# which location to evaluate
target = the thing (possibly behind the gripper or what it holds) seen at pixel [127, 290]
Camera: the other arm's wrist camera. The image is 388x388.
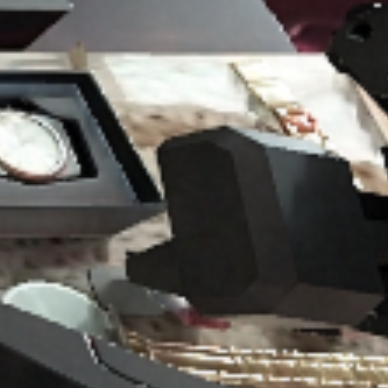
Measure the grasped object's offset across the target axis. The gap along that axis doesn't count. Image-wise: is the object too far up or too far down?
Too far down
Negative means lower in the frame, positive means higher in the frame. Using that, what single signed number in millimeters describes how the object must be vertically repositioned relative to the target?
+6.4 mm
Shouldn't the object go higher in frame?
Yes
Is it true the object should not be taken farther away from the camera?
Yes
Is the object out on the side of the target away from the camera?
Yes
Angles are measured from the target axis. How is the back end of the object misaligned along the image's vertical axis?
Tilted up
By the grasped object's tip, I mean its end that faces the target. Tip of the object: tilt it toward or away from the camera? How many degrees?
Away, 19°
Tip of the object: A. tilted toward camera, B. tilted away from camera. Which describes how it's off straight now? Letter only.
A
